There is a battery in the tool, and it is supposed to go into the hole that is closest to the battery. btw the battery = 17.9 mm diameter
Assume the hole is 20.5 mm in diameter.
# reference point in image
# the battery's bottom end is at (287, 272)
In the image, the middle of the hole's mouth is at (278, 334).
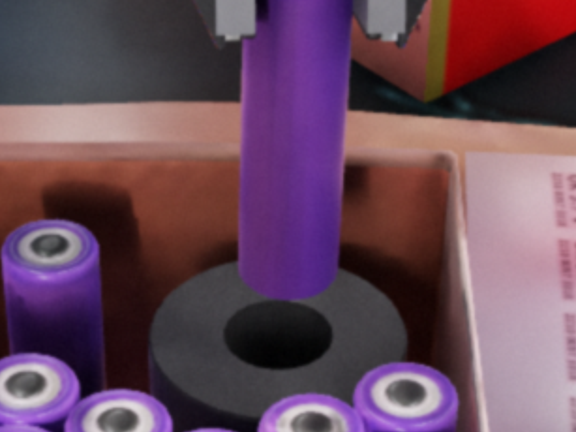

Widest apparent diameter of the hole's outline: 109 px
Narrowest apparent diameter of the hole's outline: 69 px
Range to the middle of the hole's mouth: 38.1 cm
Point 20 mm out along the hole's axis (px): (279, 249)
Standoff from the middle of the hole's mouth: 18.2 mm
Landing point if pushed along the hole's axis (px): (286, 349)

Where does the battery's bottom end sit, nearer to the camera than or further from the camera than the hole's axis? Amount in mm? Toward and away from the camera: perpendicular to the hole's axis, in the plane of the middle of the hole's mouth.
Nearer, 4.5 mm

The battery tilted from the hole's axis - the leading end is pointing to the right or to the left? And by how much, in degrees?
Left, 1°

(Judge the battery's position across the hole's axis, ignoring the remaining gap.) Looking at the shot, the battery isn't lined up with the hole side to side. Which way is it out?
Right

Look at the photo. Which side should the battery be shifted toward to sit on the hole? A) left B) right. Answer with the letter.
A
